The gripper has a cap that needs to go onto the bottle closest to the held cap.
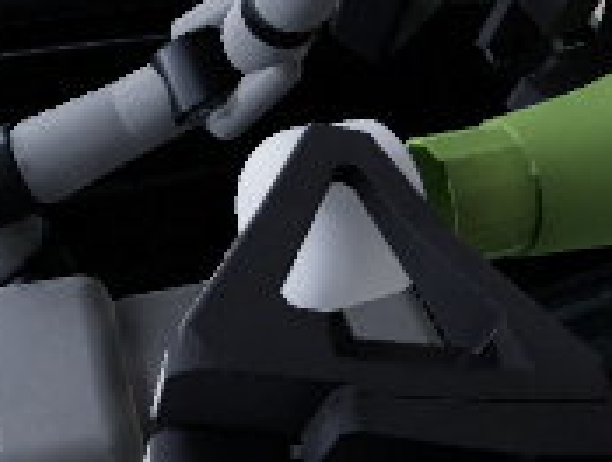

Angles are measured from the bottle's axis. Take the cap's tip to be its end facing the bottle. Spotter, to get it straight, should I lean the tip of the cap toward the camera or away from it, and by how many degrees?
Toward the camera, 14°
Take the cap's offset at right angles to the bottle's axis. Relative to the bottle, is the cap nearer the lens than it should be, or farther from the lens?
Nearer
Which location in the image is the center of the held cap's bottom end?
[372, 207]
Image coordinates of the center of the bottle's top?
[424, 205]
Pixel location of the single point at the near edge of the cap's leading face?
[426, 194]
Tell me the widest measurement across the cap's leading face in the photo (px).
176
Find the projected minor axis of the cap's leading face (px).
101
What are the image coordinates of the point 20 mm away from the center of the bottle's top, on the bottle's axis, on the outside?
[356, 220]
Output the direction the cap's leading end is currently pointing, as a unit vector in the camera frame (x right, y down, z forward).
[0.81, -0.09, 0.58]
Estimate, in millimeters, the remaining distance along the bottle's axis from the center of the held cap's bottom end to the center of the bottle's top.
20 mm
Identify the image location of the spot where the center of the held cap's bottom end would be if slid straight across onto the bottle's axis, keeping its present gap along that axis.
[357, 220]
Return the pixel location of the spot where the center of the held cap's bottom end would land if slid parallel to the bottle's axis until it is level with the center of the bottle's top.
[442, 192]
